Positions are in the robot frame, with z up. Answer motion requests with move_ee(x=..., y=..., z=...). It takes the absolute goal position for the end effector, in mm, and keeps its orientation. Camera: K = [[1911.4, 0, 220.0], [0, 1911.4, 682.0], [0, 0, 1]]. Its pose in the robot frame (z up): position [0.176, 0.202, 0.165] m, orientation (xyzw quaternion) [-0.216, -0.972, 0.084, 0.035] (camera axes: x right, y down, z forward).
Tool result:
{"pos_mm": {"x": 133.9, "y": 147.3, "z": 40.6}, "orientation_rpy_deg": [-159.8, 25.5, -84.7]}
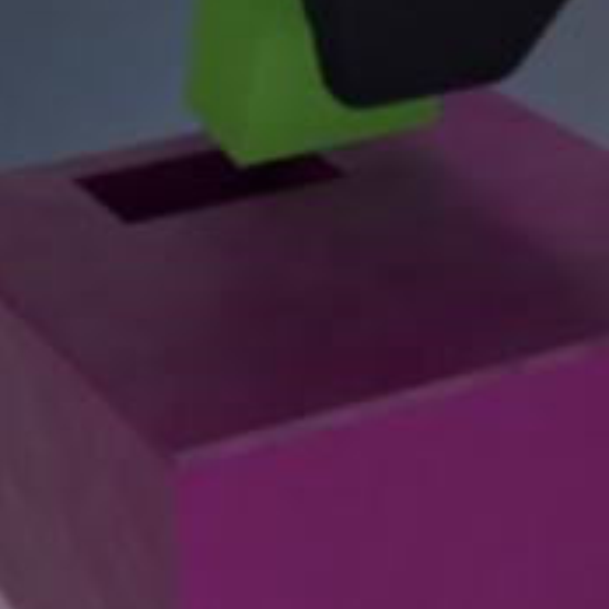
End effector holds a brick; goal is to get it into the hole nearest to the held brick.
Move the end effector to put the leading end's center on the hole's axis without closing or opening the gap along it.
move_ee(x=140.8, y=145.2, z=41.2)

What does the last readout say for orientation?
[-159.8, 25.5, -84.7]
